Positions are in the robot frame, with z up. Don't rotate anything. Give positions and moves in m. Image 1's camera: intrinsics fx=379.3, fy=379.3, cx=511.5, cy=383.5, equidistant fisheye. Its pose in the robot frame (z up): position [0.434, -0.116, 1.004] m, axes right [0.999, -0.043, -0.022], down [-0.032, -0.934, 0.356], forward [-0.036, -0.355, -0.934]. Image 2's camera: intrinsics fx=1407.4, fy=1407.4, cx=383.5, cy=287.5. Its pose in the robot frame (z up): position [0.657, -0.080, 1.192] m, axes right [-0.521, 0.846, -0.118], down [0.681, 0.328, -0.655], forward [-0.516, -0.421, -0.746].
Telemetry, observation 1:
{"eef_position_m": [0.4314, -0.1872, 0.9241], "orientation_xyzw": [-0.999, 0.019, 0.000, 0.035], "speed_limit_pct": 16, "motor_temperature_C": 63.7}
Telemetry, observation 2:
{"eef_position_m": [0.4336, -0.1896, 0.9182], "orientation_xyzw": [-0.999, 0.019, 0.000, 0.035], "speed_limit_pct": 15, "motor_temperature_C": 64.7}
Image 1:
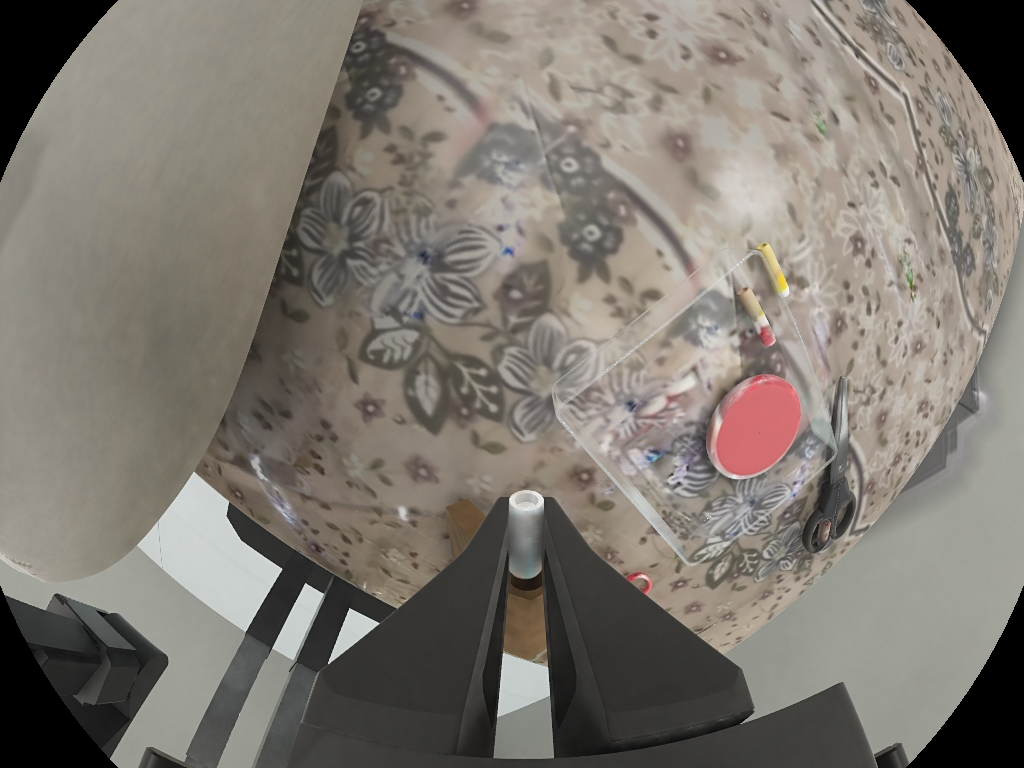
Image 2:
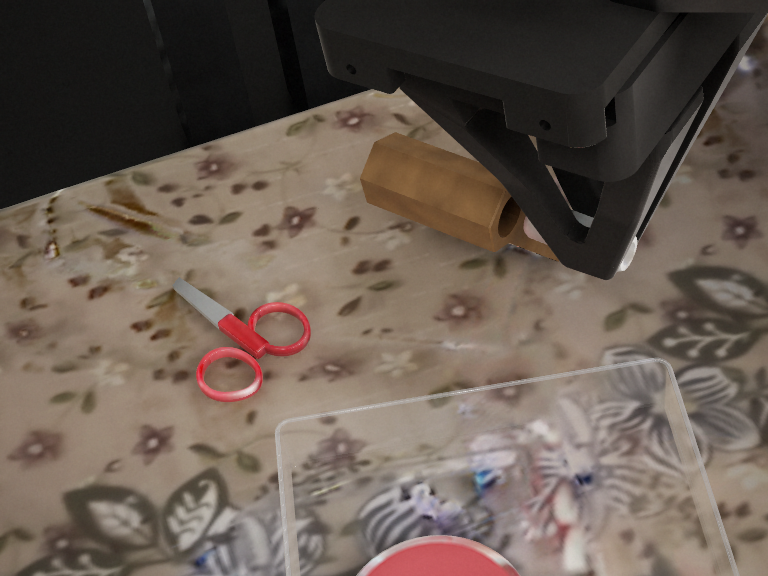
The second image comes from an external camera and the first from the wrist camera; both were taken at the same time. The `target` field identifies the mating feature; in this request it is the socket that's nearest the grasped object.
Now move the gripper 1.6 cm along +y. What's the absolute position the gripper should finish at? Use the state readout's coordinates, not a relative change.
[0.4336, -0.1736, 0.9182]

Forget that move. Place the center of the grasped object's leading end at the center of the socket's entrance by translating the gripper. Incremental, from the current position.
[0.0005, -0.0065, -0.0020]

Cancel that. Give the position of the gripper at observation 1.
[0.4314, -0.1872, 0.9241]

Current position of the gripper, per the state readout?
[0.4336, -0.1896, 0.9182]
